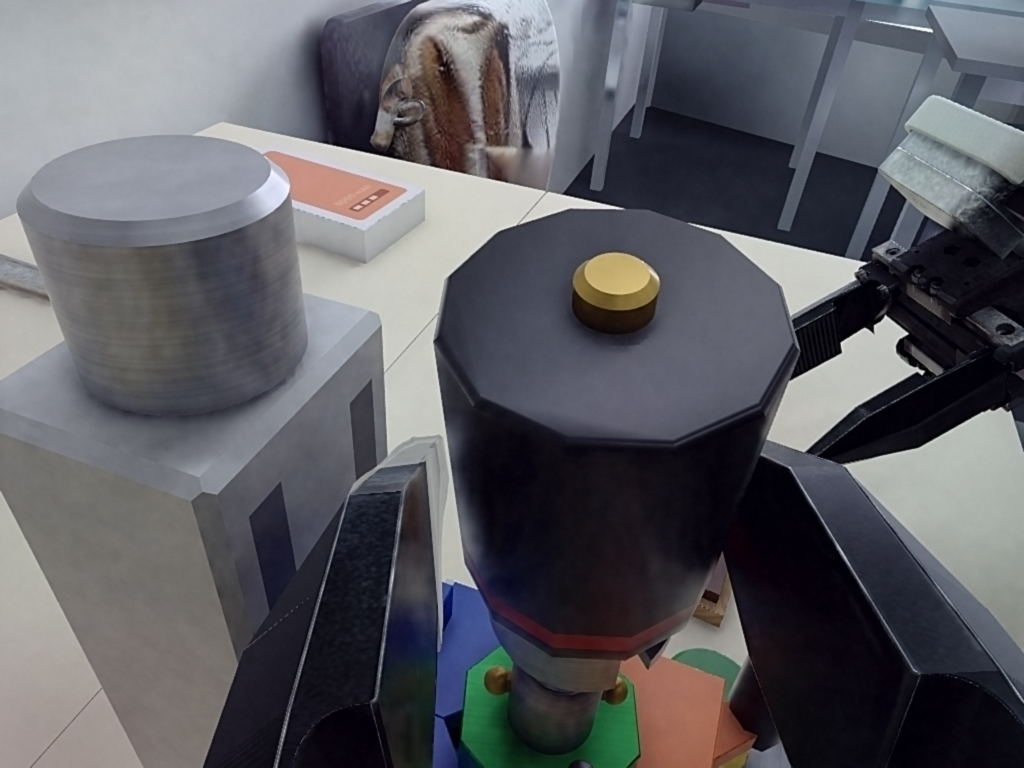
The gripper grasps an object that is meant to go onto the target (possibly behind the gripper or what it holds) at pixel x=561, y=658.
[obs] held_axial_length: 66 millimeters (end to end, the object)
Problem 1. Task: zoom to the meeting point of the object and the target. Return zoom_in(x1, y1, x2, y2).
zoom_in(290, 238, 820, 768)
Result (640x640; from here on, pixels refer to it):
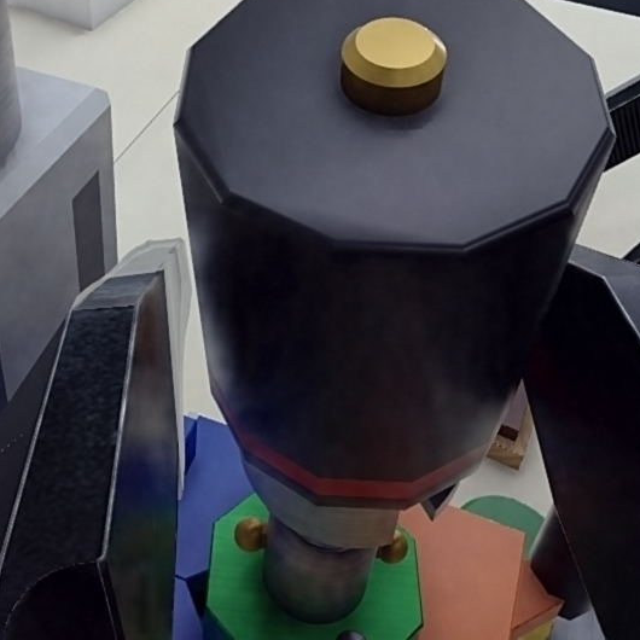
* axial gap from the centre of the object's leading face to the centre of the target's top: 6.6 mm
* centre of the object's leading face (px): (351, 432)
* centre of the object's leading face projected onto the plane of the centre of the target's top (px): (345, 462)
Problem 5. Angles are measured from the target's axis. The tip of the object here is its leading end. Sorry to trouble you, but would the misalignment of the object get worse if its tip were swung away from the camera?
Yes
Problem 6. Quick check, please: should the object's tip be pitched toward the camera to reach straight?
Yes
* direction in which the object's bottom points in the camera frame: [0.02, 0.67, 0.74]
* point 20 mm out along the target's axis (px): (347, 411)
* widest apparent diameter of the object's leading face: 230 px
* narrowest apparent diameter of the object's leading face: 211 px
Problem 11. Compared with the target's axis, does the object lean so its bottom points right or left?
right
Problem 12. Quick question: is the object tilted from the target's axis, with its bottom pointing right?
yes
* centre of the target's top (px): (327, 507)
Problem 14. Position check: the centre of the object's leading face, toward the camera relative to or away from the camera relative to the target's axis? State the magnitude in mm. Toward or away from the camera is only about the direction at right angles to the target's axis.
7.4 mm away
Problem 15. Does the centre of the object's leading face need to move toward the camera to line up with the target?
yes
